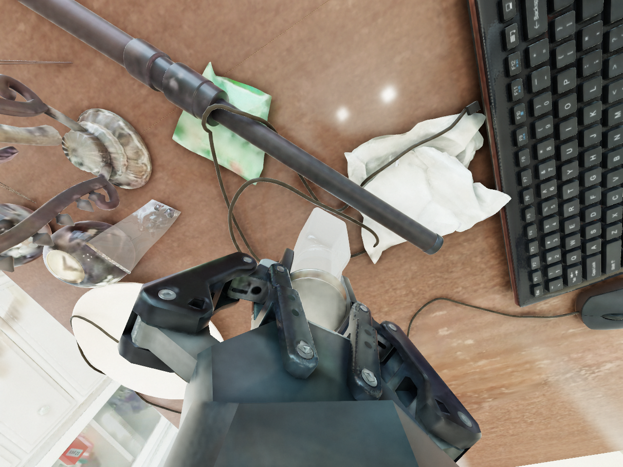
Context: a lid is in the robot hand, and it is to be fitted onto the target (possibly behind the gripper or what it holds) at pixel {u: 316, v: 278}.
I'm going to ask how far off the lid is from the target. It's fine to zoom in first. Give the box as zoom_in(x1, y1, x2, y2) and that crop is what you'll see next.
zoom_in(250, 230, 370, 350)
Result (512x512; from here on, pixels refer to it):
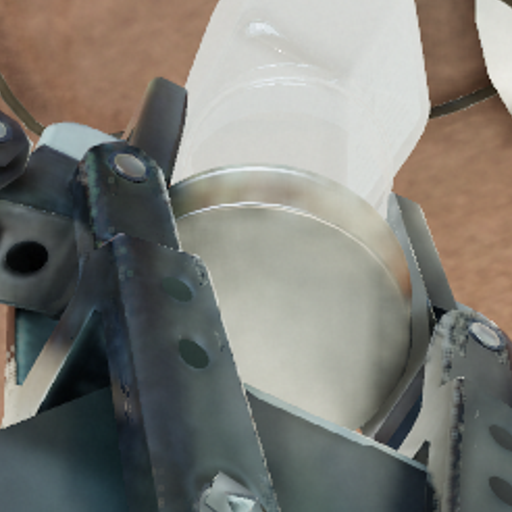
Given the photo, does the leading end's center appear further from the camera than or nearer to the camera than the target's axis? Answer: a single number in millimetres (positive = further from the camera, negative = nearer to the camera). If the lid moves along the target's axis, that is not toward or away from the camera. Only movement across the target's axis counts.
+0.2
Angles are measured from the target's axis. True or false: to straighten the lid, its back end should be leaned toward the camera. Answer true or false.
false
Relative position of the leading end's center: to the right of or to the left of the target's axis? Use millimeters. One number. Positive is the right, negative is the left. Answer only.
-2.2
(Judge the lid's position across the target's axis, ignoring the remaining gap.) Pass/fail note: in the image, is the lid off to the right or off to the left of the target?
Off to the left
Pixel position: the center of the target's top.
(282,205)
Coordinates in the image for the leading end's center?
(260,292)
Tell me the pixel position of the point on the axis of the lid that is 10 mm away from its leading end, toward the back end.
(256,335)
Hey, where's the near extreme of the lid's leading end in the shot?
(273,159)
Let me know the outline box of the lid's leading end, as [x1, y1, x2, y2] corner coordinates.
[112, 160, 410, 410]
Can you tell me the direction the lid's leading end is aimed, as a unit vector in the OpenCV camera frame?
[0.05, -0.35, 0.94]
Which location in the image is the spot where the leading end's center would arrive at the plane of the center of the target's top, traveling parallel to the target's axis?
(270,204)
